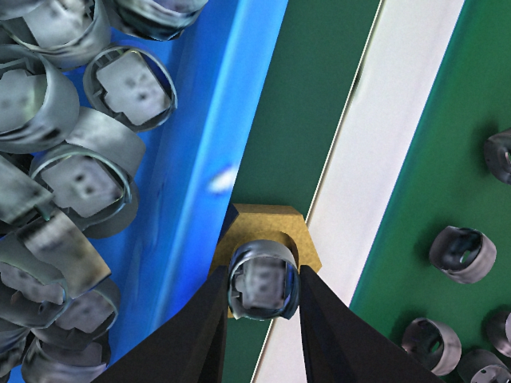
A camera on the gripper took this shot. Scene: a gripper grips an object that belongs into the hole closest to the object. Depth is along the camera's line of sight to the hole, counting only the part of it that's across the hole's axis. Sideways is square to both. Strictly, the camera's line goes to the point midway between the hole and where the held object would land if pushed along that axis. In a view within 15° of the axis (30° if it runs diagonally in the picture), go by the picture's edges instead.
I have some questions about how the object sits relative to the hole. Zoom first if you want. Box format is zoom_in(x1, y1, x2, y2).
zoom_in(160, 170, 320, 330)
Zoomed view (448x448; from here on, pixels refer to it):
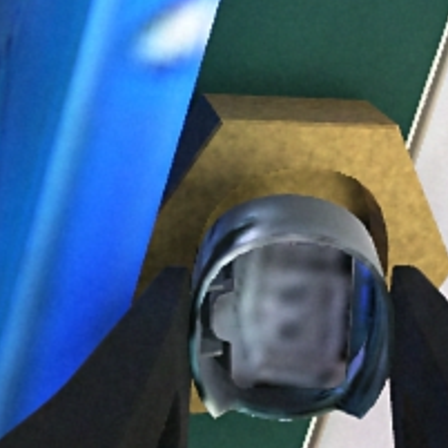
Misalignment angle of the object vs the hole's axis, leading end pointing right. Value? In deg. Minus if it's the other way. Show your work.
Leading end at (285, 291)
10 mm back along its center line: (290, 330)
If it were straight, that would be at (308, 330)
The difference has a component of 15.1 px left
At about 8.17 px/mm, that's 15.1 / 8.17 = 1.8 mm
Its tail end leans asin(1.8 / 10) = 10° that way, so its leading end points right
Answer: +10
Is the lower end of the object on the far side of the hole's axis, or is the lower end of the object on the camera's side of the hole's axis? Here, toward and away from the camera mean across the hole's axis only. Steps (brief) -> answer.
Leading end at (285, 291), hole at (293, 272)
Gap along the axis ≈ 11.6 mm
Pushed straight in, it lands at (263, 253)
Its miss has a component of 31.7 px towards the camera
Scale that way ≈ 5.93 px/mm
Offset = 31.7 / 5.93 = 5.3 mm
Answer: camera's side
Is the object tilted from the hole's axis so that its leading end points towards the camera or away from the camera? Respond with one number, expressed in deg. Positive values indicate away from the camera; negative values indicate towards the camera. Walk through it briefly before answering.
Leading end at (285, 291)
10 mm back along its center line: (290, 330)
If it were straight, that would be at (308, 330)
The difference has a component of 8.5 px towards the camera
At about 6.86 px/mm, that's 8.5 / 6.86 = 1.2 mm
Its tail end leans asin(1.2 / 10) = 7° that way, so its leading end points away from the camera
Answer: +7
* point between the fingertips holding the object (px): (290, 303)
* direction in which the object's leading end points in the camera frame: [-0.04, -0.23, 0.97]
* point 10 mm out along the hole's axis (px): (313, 306)
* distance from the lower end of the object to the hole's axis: 5.8 mm
